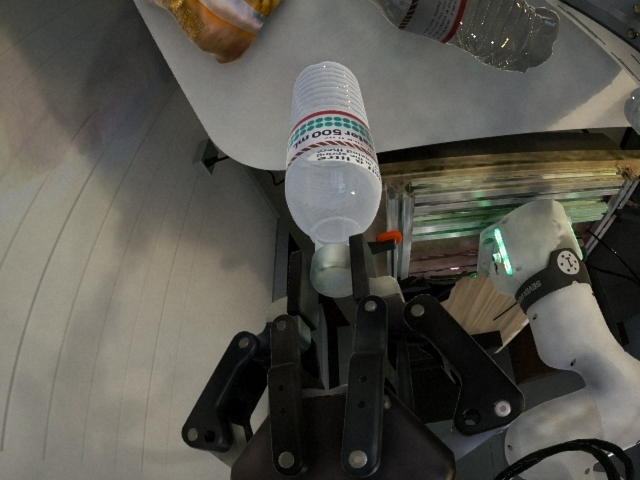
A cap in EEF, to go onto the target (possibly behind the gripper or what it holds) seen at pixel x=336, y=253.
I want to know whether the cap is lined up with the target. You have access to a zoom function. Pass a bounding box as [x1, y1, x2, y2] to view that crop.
[300, 210, 400, 310]
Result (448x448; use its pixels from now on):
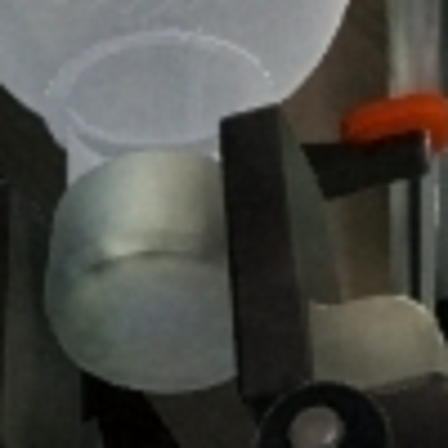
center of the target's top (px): (164, 195)
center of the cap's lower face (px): (167, 235)
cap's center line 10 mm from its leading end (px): (165, 298)
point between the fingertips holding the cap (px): (147, 193)
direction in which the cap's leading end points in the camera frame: [0.06, -0.67, 0.74]
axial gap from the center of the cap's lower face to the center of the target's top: 0.93 cm
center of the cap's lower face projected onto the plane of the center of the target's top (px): (163, 169)

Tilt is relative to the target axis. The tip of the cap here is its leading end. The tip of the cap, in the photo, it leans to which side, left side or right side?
right

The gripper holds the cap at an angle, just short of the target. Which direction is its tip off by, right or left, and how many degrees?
Right, 4 degrees

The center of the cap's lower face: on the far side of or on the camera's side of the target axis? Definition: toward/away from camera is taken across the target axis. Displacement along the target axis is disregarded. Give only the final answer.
camera's side

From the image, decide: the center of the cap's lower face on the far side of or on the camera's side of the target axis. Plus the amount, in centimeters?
camera's side, 0.57 cm

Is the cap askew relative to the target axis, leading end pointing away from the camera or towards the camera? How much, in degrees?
away, 13°
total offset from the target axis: 0.57 cm
